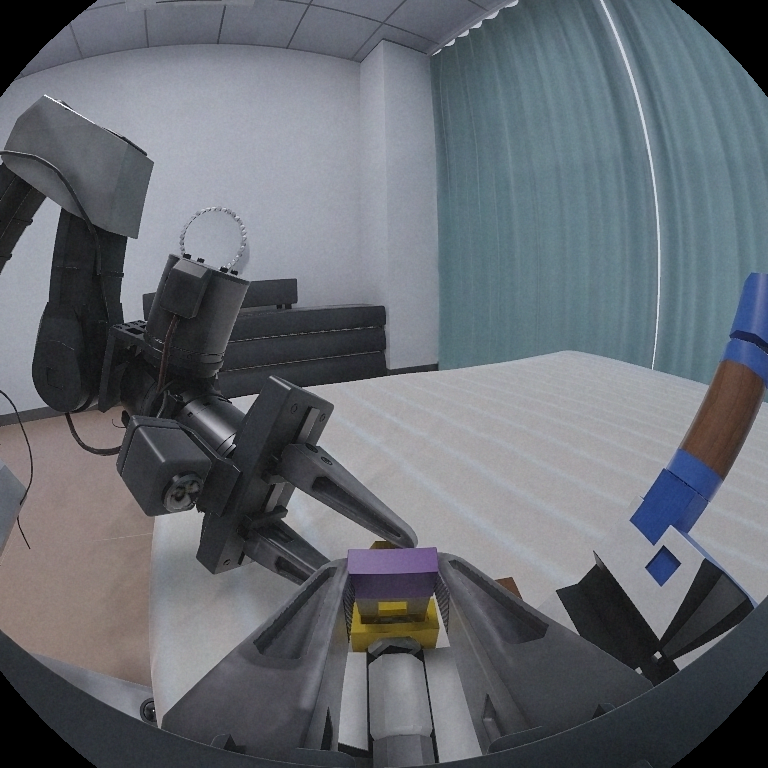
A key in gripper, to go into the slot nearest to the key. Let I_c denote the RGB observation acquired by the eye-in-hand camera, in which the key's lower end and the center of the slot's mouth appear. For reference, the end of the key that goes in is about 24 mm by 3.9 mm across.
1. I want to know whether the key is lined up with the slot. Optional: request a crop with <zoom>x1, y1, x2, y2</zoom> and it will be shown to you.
<zoom>300, 460, 500, 660</zoom>
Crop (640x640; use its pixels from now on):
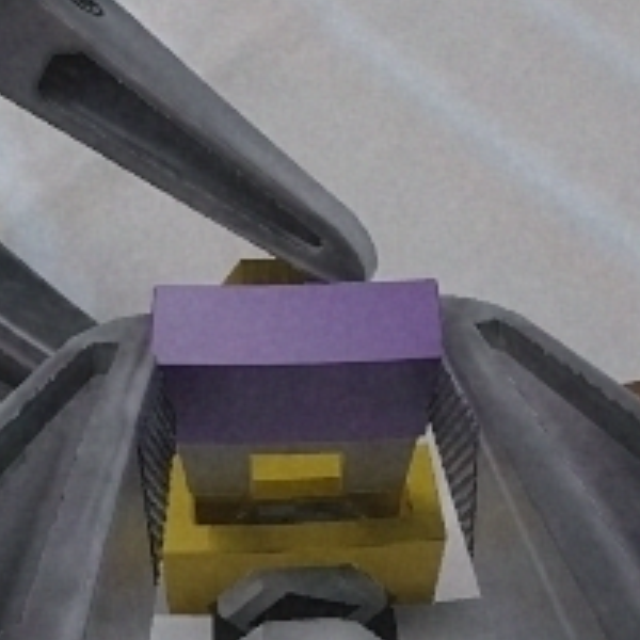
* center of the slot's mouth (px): (300, 500)
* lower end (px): (296, 487)
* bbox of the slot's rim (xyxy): [192, 472, 411, 525]
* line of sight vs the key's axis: 19°
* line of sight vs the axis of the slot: 34°
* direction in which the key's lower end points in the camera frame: [0.02, 0.86, 0.52]
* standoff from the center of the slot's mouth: 0.2 cm
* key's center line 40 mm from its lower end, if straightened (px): (300, 243)
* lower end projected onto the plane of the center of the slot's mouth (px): (296, 498)

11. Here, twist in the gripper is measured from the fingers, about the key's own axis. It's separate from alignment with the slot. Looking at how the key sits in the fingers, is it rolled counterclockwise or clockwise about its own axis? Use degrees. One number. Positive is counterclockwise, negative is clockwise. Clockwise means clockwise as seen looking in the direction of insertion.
-2

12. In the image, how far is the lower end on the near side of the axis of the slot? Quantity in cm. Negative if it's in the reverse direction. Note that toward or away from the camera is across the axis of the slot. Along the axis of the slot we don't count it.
0.0

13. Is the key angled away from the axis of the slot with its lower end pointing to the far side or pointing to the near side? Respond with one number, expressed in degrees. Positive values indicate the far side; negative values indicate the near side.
15

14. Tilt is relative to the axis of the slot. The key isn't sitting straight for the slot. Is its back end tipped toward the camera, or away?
Toward

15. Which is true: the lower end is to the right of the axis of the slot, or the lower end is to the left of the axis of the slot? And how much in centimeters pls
0.0 cm

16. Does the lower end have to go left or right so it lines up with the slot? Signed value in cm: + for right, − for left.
0.0

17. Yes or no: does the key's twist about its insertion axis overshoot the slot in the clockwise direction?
Yes
